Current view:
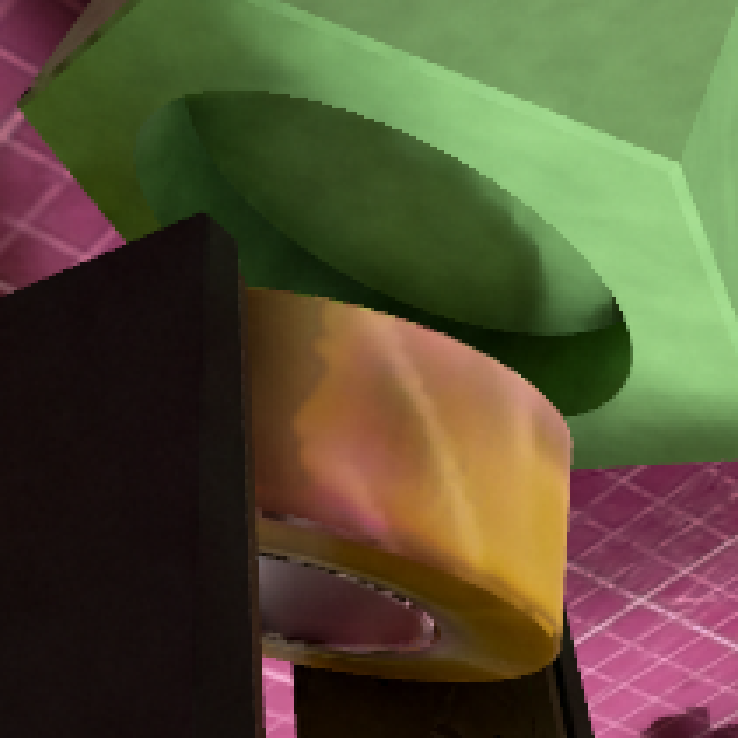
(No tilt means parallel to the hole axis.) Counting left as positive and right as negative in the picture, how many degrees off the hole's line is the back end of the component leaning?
-15.4°
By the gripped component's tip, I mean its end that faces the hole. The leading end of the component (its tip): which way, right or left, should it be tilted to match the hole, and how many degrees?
Right, 15.4°
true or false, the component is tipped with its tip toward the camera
false
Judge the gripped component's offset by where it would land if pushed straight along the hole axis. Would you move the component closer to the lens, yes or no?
Yes
